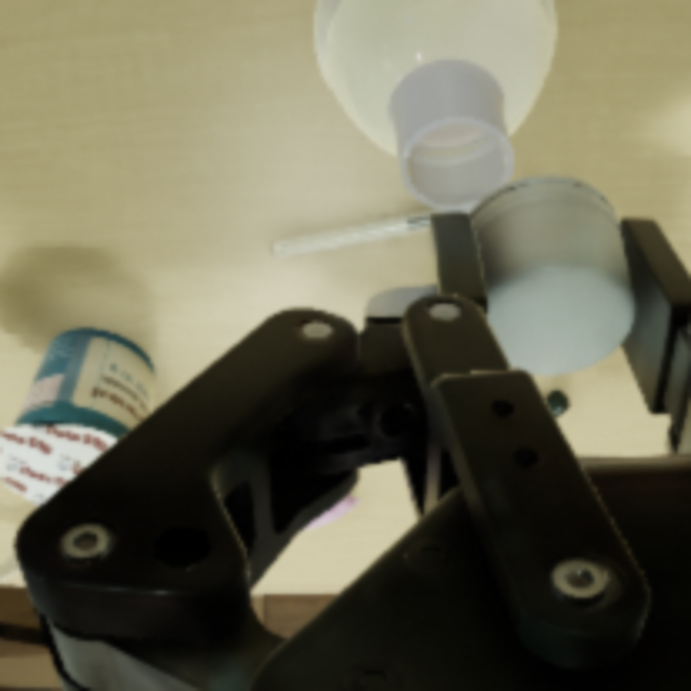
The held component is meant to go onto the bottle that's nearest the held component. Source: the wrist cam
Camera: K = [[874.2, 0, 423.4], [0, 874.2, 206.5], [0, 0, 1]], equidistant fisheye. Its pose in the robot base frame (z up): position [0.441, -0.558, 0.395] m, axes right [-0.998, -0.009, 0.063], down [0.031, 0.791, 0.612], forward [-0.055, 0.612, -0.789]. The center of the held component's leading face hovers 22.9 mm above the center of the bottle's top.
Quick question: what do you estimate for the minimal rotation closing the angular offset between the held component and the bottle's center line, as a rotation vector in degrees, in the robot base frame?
[1, -3, 0]
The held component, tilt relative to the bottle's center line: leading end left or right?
Right
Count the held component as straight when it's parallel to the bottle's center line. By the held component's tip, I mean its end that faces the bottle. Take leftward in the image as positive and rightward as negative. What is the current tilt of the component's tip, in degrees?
-2.7°
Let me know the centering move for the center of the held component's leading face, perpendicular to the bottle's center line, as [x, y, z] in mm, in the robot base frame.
[14.1, -1.3, 0.0]
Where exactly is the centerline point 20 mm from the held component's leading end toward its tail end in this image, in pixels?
[551, 308]
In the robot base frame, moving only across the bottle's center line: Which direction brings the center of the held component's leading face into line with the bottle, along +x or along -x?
+x
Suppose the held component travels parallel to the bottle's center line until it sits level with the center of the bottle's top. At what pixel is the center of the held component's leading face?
[521, 169]
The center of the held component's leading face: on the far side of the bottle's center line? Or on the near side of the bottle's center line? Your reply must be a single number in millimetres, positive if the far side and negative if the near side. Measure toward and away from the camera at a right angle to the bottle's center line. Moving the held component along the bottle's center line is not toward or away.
4.4
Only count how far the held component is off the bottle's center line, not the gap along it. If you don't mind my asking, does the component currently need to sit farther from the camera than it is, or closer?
closer
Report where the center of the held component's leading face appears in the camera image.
[539, 236]
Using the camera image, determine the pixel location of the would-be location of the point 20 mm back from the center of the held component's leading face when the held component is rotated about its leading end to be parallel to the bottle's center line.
[556, 307]
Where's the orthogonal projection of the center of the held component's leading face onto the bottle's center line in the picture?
[468, 233]
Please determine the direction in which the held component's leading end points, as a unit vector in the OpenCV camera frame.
[-0.02, -0.62, 0.78]
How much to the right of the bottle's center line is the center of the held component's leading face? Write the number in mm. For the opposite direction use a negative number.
13.4
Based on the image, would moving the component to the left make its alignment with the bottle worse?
No
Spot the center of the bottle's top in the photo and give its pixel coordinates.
[457, 166]
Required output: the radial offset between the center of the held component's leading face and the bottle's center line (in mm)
14.1 mm
